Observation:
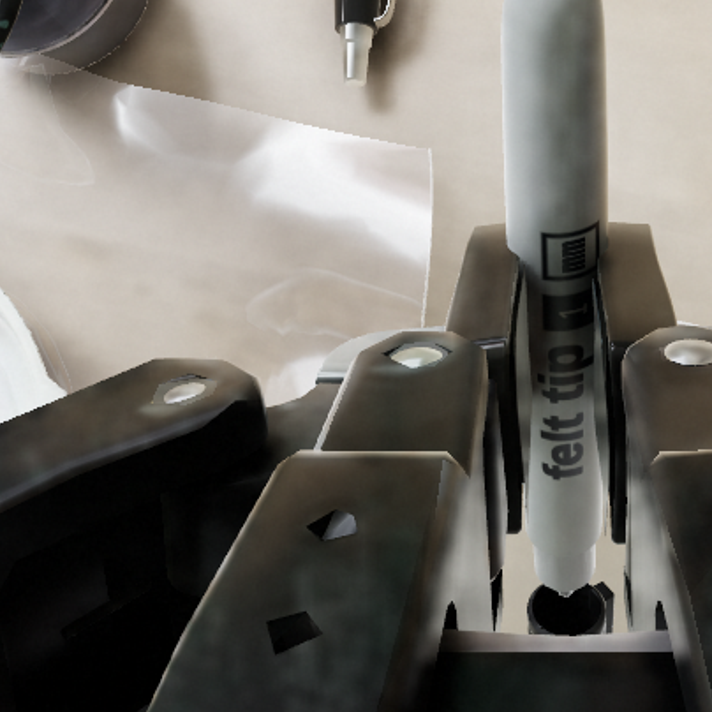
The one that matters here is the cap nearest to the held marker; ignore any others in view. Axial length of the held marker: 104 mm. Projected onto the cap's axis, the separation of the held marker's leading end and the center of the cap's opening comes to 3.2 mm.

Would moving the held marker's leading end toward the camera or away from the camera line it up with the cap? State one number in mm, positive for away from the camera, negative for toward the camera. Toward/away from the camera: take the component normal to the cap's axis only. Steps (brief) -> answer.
Leading end at (565, 592), cap at (566, 606)
Gap along the axis ≈ 3.2 mm
Pushed straight in, it lands at (565, 606)
Its miss has a component of 0.1 px toward the camera
Scale that way ≈ 5.3 px/mm
Offset = 0.1 / 5.3 = 0.0 mm
=> 0.0

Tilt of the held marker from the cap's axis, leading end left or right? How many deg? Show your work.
Leading end at (565, 592)
50 mm back along its center line: (560, 361)
If it were straight, that would be at (562, 330)
The difference has a component of 2.7 px left
At about 7.77 px/mm, that's 2.7 / 7.77 = 0.3 mm
Its tail end leans asin(0.3 / 50) = 0° that way
=> 0°

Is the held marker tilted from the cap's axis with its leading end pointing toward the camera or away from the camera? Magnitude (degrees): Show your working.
If it were straight, the held marker would be seen about 40° from end-on
It's seen about 33° from end-on
Its tail end leans 40 - 33 = 7° toward the camera, so its leading end points away from the camera
=> Away, 7°

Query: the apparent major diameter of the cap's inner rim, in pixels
70 px

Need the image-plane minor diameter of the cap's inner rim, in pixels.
57 px

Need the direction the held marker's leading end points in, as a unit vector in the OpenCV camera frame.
[0.04, 0.80, 0.59]

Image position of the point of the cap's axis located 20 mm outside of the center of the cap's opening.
(565, 513)

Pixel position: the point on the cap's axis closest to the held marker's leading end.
(566, 592)
